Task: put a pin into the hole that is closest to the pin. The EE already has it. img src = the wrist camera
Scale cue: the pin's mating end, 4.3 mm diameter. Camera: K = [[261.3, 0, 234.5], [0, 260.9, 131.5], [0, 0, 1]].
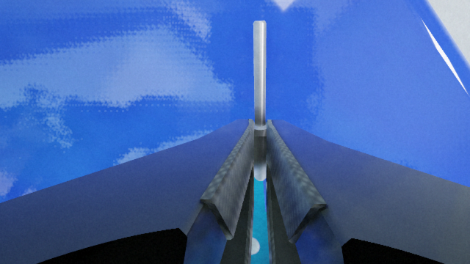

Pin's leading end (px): [260, 179]
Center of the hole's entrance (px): [249, 245]
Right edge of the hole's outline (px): [259, 247]
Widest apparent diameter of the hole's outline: 20 px
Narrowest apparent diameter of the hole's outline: 17 px
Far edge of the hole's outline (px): [250, 237]
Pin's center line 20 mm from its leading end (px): [260, 123]
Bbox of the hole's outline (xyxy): [239, 236, 259, 254]
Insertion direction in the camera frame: [-0.10, 0.88, 0.47]
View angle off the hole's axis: 39.4°
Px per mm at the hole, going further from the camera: 2.3
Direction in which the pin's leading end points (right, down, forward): [0.05, 0.90, 0.44]
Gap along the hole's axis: 28 mm
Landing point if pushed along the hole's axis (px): [249, 237]
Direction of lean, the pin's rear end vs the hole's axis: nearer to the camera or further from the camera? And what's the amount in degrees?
Further, 0.1°
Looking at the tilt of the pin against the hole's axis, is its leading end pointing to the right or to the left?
Right
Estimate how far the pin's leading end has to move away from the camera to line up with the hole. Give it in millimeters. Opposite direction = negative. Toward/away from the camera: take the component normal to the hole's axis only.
-3
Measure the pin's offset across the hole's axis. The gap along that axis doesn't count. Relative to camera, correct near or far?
Near
